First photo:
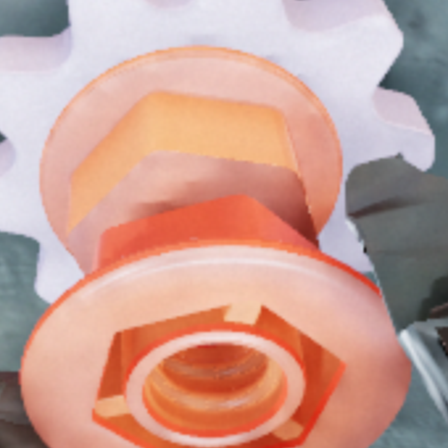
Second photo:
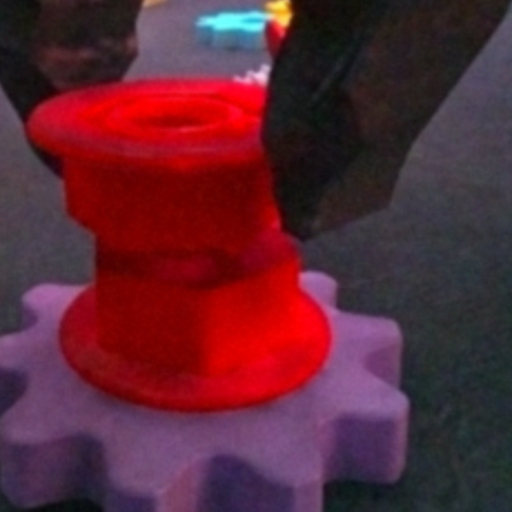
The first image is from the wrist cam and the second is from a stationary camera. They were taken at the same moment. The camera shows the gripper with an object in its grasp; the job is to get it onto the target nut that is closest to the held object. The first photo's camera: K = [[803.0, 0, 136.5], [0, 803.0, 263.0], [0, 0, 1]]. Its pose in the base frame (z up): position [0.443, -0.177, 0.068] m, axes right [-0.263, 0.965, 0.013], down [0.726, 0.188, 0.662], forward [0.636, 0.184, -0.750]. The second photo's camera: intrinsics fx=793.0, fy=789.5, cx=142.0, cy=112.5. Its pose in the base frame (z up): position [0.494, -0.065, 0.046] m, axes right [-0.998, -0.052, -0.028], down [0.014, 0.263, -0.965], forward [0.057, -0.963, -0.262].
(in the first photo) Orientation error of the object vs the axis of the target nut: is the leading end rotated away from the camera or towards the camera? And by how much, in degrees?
0°
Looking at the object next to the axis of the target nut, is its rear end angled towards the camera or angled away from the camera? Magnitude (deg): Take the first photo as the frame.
0°
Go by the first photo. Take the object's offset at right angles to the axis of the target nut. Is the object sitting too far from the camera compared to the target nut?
Yes
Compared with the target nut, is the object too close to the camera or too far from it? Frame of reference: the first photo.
Too far
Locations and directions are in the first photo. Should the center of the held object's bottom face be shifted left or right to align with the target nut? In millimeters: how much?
left, 0.3 mm
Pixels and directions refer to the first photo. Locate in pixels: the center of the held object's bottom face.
[205, 299]
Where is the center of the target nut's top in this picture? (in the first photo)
[197, 253]
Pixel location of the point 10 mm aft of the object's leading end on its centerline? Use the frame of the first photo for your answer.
[212, 374]
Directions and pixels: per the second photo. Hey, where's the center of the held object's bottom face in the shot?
[176, 209]
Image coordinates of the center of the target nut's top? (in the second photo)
[193, 238]
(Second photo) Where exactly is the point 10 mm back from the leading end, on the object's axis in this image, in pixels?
[175, 131]
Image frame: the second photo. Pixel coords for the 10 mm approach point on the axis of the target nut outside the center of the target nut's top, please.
[192, 162]
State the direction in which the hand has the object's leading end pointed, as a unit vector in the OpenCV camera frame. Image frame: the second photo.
[0.02, 0.97, 0.25]
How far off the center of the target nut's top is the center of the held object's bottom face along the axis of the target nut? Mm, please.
4.4 mm
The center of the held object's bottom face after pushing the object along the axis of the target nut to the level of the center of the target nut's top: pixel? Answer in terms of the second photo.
[177, 242]
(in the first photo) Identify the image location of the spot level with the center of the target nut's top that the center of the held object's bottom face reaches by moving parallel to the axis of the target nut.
[202, 270]
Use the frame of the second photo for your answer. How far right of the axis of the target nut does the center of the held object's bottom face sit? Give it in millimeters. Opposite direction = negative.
-2.1
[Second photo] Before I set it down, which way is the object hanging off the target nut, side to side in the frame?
Left
